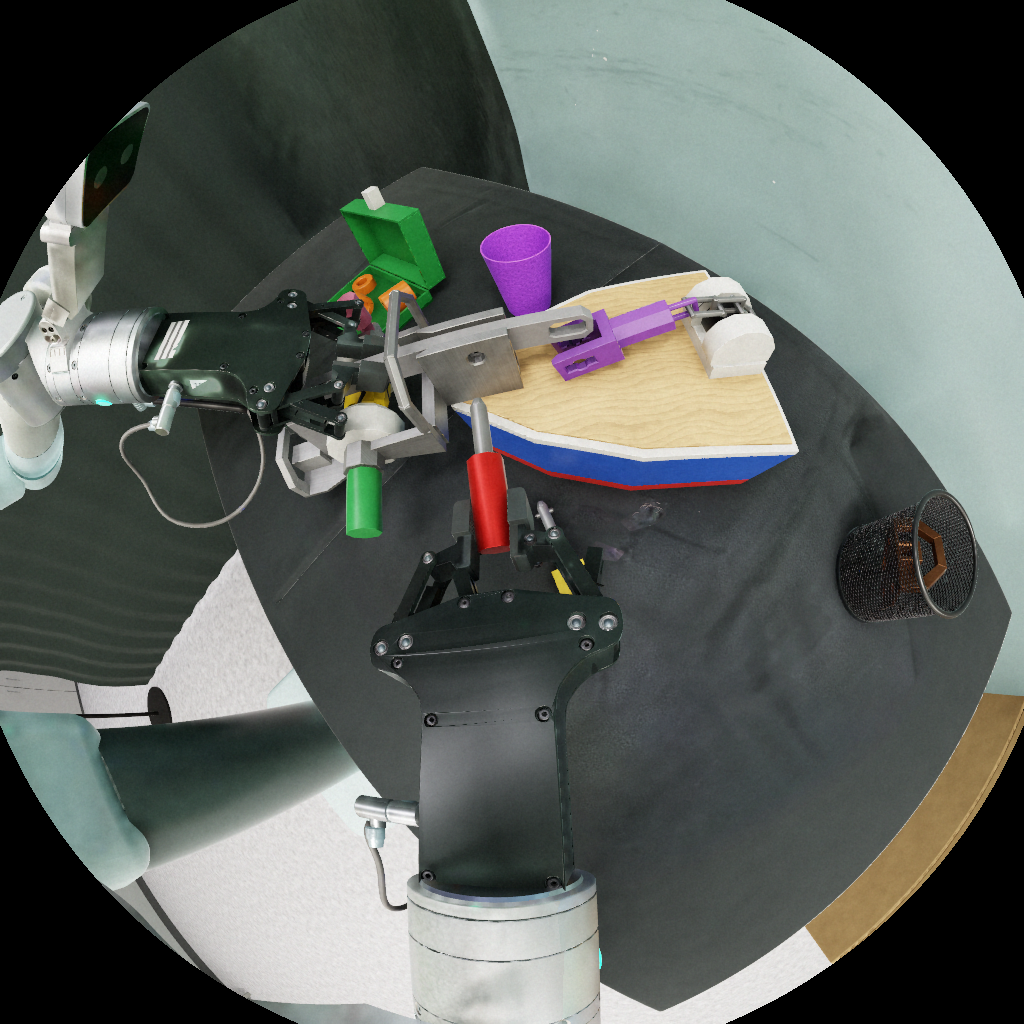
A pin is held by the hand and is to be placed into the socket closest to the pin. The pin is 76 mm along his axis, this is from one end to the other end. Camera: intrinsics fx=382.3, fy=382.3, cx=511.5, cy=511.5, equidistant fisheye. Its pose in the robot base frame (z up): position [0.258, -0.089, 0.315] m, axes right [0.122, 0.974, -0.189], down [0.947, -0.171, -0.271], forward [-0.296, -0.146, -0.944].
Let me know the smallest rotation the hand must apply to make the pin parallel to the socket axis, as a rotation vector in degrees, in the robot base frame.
[0, -1, -1]
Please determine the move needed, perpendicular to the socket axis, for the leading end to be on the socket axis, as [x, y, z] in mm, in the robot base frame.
[0.0, 1.2, -2.5]
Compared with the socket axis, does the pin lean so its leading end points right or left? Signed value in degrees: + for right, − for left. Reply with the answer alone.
-1
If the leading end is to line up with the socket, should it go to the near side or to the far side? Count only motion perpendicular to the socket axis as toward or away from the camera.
Far side
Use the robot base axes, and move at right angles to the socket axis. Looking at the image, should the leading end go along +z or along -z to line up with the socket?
-z
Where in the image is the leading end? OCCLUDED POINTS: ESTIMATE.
x=477, y=399
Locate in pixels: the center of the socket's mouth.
x=476, y=358
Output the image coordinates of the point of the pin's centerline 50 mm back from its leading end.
x=489, y=493
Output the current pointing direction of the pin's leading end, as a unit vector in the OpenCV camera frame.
[-0.14, -0.95, 0.27]
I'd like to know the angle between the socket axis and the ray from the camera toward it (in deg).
50°
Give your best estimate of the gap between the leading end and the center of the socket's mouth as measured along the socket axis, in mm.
28.9 mm
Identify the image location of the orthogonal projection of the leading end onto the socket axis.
x=480, y=401
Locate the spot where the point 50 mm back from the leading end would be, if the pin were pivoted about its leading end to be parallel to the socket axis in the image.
x=487, y=492
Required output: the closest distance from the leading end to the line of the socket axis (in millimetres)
2.8 mm
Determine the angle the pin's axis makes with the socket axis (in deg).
2°
